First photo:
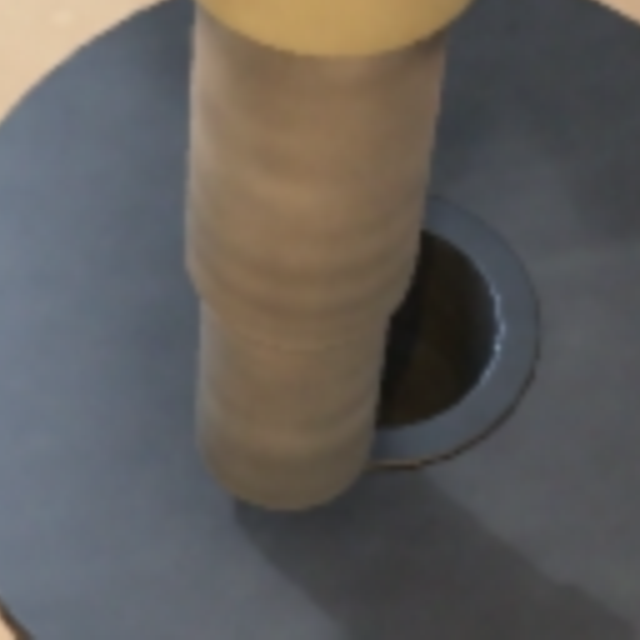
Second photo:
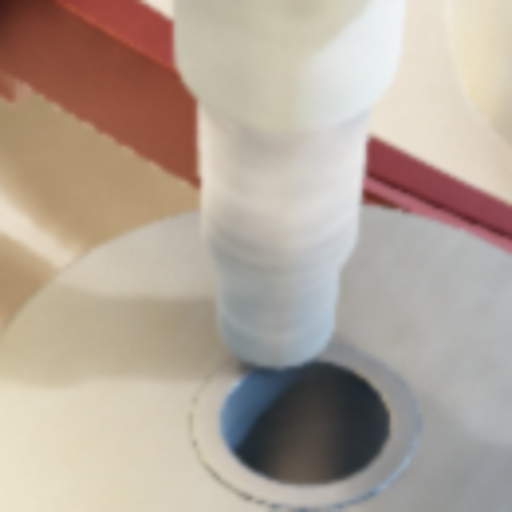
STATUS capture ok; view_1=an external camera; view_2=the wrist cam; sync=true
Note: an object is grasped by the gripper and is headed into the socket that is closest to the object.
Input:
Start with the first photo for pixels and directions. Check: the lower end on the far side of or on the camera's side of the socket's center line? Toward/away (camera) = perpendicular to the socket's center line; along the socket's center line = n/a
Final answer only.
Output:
camera's side
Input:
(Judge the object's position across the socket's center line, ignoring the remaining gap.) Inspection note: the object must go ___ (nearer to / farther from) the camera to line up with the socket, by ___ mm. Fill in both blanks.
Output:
Farther from, 8 mm
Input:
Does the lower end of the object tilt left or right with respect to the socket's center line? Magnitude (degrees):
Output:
4.0 degrees left
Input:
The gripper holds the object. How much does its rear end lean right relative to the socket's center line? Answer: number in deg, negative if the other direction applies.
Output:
4.0
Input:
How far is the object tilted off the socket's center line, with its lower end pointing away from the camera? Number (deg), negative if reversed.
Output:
-2.7
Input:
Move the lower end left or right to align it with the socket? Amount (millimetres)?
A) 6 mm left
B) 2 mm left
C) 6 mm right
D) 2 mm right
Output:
C
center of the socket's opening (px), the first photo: (379, 322)
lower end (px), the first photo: (283, 441)
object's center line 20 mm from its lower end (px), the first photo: (301, 239)
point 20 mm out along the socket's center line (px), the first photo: (380, 132)
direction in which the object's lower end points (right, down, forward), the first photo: [-0.03, 0.65, 0.76]
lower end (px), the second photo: (275, 327)
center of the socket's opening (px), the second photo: (305, 421)
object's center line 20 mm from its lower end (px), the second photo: (279, 224)
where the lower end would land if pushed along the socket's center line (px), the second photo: (274, 334)
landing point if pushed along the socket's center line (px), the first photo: (283, 453)
